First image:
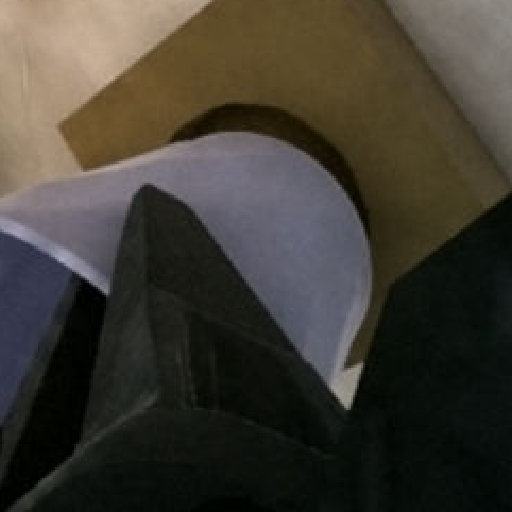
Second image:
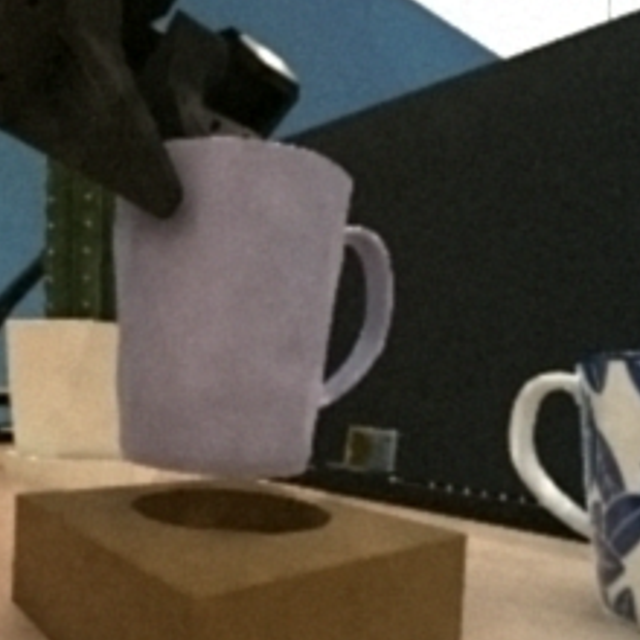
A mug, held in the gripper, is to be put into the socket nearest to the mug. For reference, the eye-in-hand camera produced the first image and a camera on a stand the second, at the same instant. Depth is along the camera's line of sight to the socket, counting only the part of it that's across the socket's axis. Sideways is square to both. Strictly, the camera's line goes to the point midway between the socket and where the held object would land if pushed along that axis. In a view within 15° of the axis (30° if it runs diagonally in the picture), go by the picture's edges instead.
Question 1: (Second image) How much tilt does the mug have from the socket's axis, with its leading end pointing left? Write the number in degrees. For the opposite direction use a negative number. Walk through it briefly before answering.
Leading end at (212, 460)
50 mm back along its center line: (221, 326)
If it were straight, that would be at (218, 326)
The difference has a component of 2.9 px right
At about 2.7 px/mm, that's 2.9 / 2.7 = 1.1 mm
Its back end leans asin(1.1 / 50) = 1° that way, so its leading end points left
=> 1

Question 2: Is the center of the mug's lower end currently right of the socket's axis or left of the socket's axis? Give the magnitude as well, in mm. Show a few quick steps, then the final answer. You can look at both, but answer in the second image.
Leading end at (212, 460), socket at (230, 507)
Gap along the axis ≈ 16.8 mm
Pushed straight in, it lands at (210, 504)
Its miss has a component of 20.6 px left
Scale that way ≈ 2.7 px/mm
Offset = 20.6 / 2.7 = 7.6 mm
=> Left, 7.6 mm

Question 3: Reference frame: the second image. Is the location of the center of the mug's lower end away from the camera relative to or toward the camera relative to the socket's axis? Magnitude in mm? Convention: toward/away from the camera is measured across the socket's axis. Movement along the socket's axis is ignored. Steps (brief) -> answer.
The second image: leading end at (212, 460), socket at (230, 507)
The first image: leading end at (254, 248), socket at (253, 216)
Let g be the gap along the axis, d the offset away from the second image's camera, and s the offset to the right in the second image
s ≈ -7.6 mm
In the second image it looks 16.7 mm out along the axis: 0.98 g + 0.21 d = 16.7
In the first image it looks 6.9 mm across the axis (down is positive): 0.67 d - 0.74 s = 6.9
Solving: g = 16.6 mm, d = 1.9 mm
=> Away, 1.9 mm

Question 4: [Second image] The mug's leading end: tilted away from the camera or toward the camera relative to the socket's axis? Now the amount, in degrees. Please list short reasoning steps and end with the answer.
If it were straight, the mug would be seen about 82° from end-on
It's seen about 81° from end-on
Its back end leans 82 - 81 = 1° toward the camera, so its leading end points away from the camera
=> Away, 1°
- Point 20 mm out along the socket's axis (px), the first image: (225, 240)
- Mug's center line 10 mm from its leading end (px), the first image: (238, 261)
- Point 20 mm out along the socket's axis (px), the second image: (233, 453)
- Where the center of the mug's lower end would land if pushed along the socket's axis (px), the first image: (275, 228)

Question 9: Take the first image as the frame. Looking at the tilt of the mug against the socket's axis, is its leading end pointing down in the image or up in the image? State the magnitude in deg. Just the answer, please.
Down, 1°

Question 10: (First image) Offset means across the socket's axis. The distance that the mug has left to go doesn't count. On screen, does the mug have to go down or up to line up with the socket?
Up

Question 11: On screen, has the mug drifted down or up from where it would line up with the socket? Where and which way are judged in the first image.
Down

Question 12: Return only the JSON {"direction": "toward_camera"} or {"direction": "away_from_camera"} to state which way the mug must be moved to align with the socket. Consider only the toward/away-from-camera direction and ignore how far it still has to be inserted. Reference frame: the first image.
{"direction": "away_from_camera"}
